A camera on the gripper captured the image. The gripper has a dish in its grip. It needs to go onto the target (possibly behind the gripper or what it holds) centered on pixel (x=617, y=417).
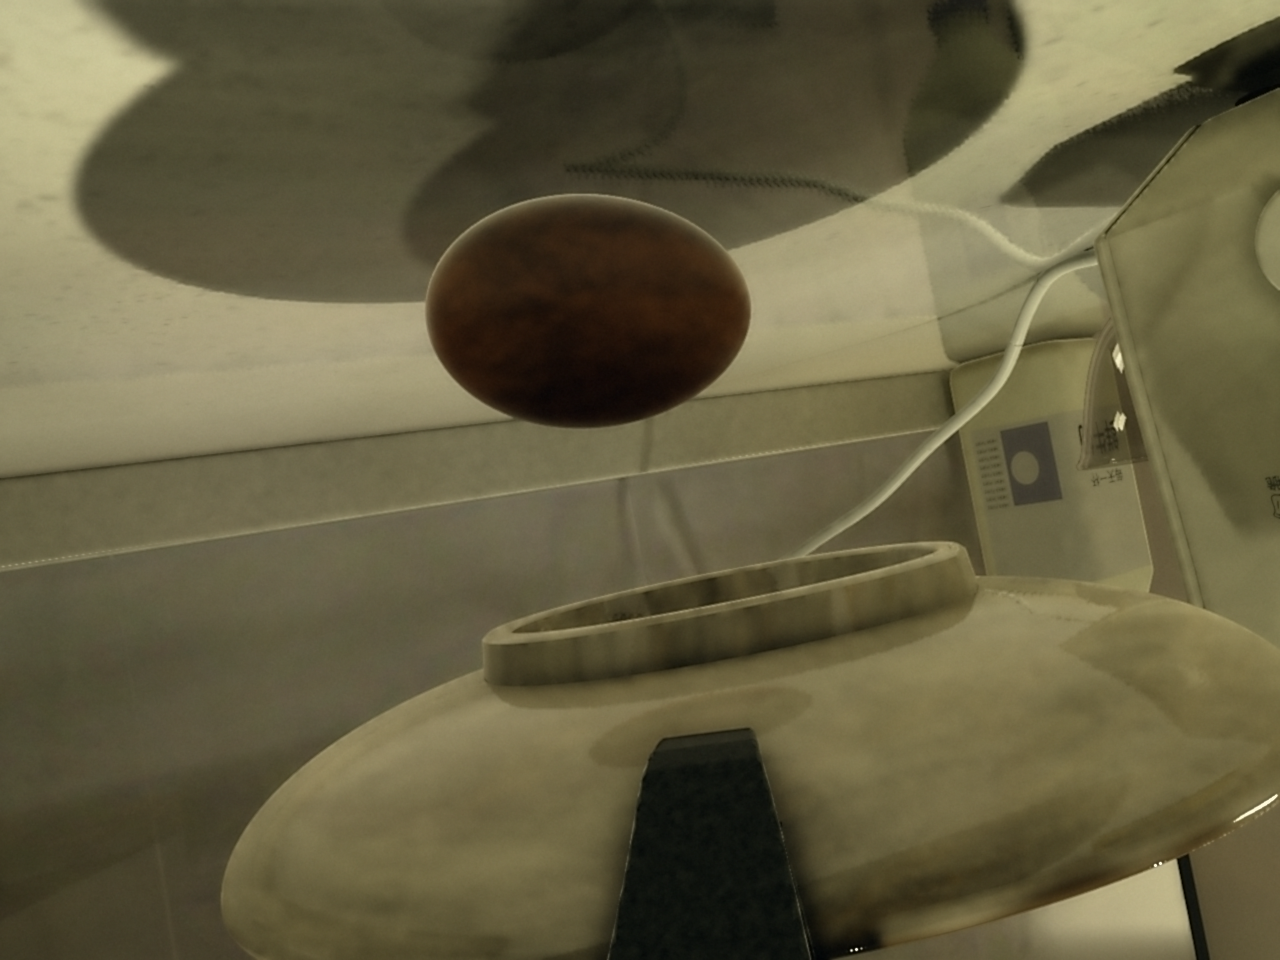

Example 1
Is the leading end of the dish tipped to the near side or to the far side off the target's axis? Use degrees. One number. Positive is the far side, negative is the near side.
0
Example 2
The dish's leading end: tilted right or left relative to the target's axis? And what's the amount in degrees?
1° left
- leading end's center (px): x=722, y=583
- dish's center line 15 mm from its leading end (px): x=738, y=665
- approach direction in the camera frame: [-0.18, -0.98, 0.04]
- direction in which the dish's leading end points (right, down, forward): [-0.19, -0.98, 0.04]
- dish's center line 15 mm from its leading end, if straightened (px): x=737, y=665
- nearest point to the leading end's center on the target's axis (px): x=650, y=596
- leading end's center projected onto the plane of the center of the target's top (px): x=689, y=403
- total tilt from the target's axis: 1°
